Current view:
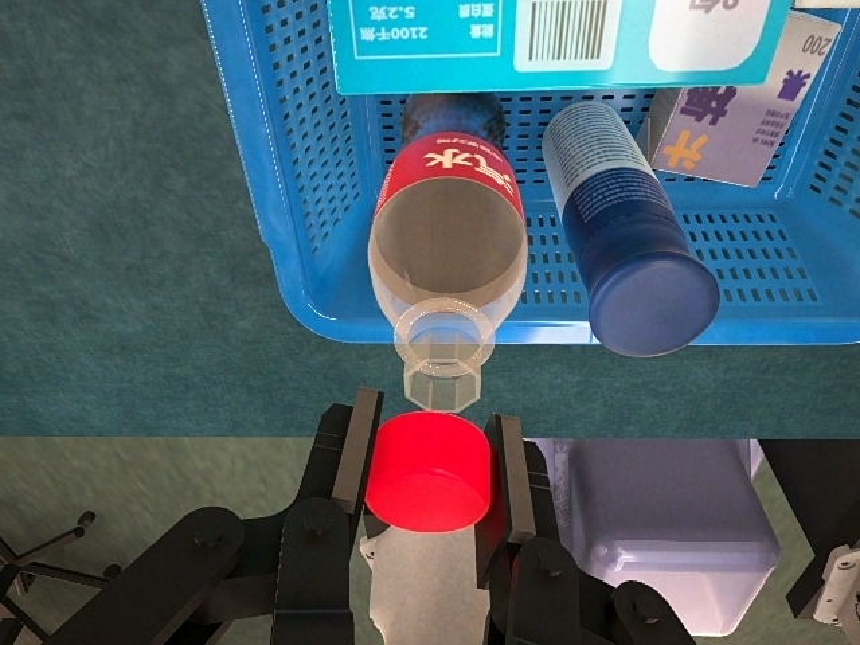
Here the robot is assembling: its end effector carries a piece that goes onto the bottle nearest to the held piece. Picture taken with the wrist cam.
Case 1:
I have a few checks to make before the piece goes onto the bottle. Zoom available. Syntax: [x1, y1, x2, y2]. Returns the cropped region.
[350, 290, 620, 560]
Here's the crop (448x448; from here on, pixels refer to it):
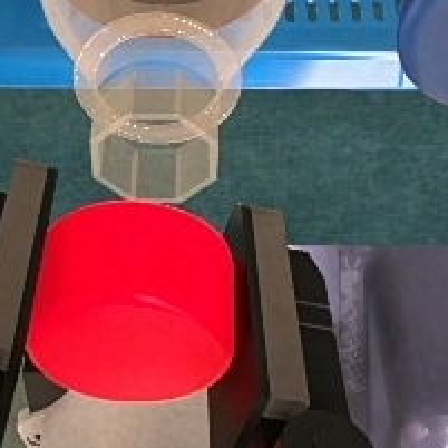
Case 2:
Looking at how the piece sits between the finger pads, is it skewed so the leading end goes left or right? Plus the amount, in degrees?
left, 1 deg
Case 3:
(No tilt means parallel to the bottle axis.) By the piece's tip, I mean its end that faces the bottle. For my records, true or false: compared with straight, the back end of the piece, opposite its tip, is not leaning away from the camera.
False
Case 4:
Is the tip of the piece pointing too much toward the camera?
Yes
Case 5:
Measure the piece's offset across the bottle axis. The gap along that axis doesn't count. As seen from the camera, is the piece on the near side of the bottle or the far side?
near
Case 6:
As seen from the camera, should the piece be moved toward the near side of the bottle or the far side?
far
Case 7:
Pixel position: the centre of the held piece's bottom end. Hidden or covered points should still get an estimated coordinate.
x=135, y=256
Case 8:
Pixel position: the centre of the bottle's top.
x=154, y=160
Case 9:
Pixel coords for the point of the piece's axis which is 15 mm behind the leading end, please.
x=129, y=346
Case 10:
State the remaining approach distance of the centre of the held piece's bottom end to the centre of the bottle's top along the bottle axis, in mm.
27.3 mm
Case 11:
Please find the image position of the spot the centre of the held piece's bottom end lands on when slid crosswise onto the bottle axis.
x=149, y=285
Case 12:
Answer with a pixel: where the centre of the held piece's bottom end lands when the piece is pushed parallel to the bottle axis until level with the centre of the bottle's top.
x=142, y=131
